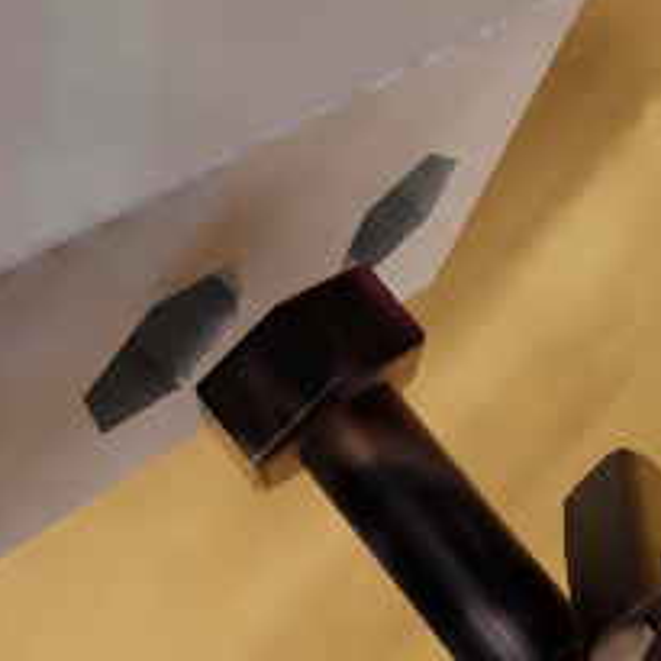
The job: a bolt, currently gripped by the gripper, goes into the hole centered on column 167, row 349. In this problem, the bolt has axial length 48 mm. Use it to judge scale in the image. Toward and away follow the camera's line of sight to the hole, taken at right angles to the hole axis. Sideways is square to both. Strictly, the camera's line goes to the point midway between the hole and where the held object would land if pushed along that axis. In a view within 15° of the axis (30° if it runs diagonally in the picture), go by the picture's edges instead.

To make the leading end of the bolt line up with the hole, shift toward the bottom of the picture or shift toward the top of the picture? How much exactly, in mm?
8.4 mm down
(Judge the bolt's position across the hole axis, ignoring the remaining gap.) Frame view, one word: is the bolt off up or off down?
up
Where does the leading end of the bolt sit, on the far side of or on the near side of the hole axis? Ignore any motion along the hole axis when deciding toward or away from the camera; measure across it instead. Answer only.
Near side
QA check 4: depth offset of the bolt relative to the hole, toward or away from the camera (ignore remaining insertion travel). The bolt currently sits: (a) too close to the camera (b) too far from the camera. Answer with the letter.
a
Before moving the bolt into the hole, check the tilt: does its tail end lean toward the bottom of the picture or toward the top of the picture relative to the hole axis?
Down
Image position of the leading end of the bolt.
[275, 334]
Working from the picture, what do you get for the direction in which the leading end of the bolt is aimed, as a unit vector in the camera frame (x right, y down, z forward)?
[-0.62, -0.71, 0.35]
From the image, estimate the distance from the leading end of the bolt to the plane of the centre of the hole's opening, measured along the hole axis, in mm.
10.6
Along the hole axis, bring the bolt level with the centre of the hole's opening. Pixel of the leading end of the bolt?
[200, 261]
